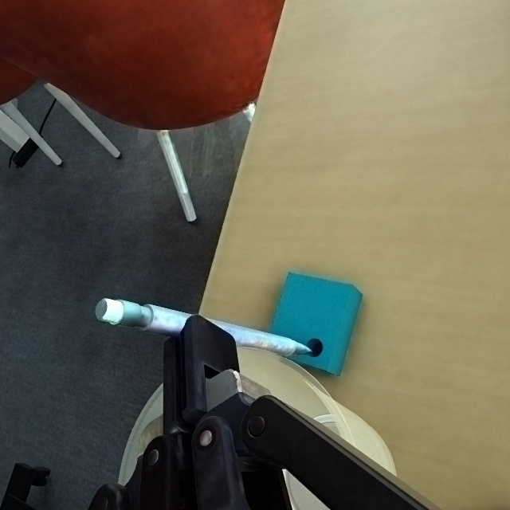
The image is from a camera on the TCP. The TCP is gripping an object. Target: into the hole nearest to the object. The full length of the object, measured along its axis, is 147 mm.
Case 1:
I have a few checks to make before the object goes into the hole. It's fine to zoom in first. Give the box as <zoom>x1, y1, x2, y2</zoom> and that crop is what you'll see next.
<zoom>260, 300, 360, 400</zoom>
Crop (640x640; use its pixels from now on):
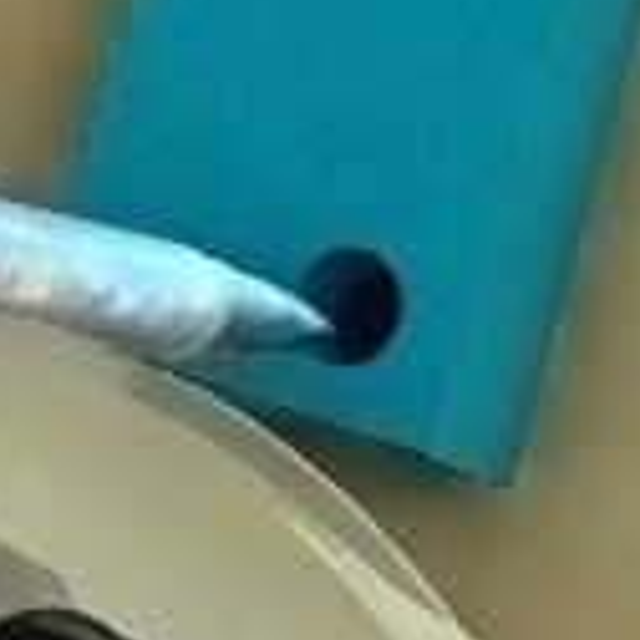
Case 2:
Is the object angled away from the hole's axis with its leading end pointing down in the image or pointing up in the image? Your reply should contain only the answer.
up
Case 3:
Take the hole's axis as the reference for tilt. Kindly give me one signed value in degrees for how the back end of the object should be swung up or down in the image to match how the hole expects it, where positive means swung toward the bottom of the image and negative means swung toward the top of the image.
-5°
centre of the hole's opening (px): (345, 306)
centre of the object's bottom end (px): (333, 334)
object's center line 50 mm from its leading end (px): (54, 270)
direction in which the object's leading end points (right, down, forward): [0.52, 0.28, 0.81]
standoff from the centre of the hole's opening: 1.4 mm
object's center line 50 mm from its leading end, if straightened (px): (75, 214)
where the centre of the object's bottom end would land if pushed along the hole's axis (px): (339, 337)
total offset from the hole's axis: 2.8 mm
